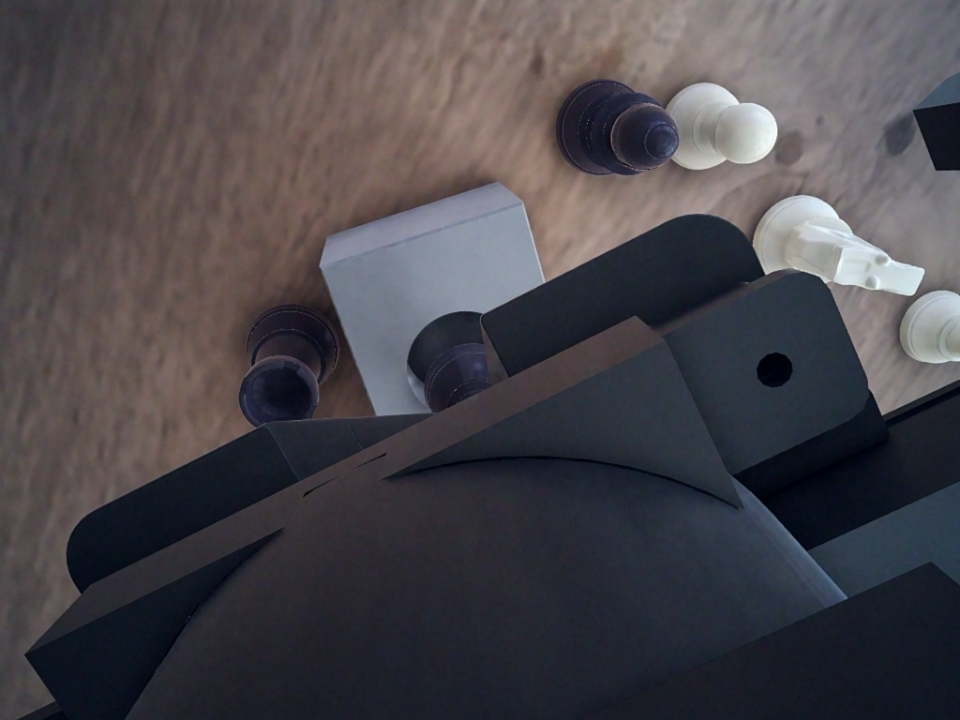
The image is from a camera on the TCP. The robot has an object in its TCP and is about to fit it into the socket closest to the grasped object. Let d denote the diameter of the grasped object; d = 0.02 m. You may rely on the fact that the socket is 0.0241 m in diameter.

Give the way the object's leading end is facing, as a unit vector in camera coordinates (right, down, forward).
[-0.13, -0.37, 0.92]

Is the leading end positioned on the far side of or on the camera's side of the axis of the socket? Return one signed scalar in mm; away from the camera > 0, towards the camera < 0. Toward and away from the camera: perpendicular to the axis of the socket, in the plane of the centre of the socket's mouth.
4

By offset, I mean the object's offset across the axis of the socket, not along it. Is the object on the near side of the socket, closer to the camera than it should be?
No

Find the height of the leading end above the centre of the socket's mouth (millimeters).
3 mm

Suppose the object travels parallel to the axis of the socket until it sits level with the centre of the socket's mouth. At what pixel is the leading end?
x=469, y=382

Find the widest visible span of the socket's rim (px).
114 px

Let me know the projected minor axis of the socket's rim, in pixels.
106 px

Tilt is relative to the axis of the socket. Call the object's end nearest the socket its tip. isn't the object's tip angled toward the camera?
yes

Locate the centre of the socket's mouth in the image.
x=463, y=366

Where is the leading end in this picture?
x=471, y=387

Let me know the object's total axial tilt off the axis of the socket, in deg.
3 degrees
